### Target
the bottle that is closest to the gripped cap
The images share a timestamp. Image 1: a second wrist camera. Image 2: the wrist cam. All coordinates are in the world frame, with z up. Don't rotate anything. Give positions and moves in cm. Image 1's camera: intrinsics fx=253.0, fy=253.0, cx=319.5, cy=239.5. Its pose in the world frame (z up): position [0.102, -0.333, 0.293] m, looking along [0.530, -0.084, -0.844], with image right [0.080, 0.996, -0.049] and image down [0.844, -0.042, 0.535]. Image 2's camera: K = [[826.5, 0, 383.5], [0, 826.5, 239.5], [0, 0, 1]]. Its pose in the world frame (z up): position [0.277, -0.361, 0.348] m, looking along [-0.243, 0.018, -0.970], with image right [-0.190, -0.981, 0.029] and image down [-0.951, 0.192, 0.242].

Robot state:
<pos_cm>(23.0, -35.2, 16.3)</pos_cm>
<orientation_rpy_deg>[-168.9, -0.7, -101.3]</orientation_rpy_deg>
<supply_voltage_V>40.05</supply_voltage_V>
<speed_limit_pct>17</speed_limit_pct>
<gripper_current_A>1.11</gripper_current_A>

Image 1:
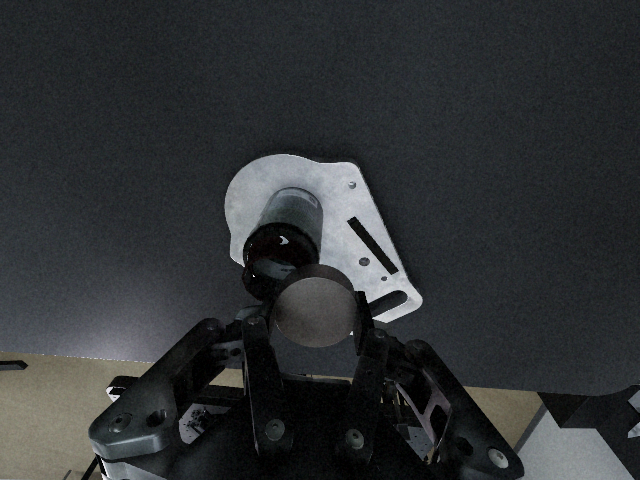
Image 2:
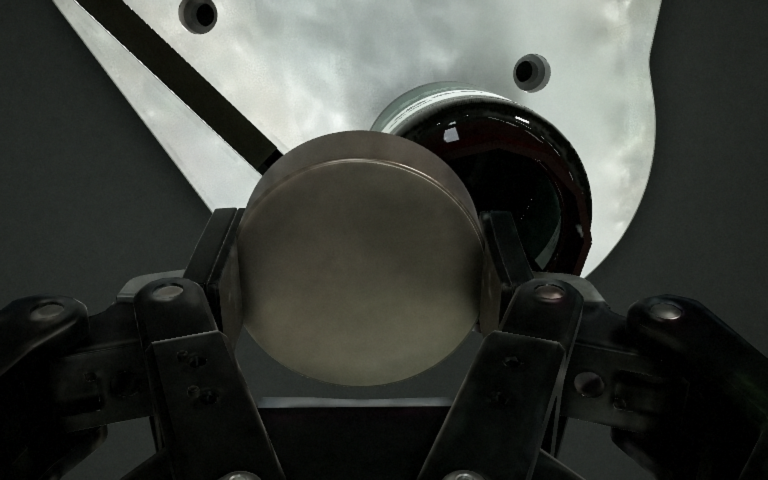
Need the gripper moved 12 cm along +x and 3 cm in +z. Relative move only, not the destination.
(12.0, 0.0, 3.0)
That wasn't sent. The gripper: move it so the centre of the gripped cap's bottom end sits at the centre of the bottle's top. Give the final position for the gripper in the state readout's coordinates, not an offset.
(22.2, -38.3, 15.3)
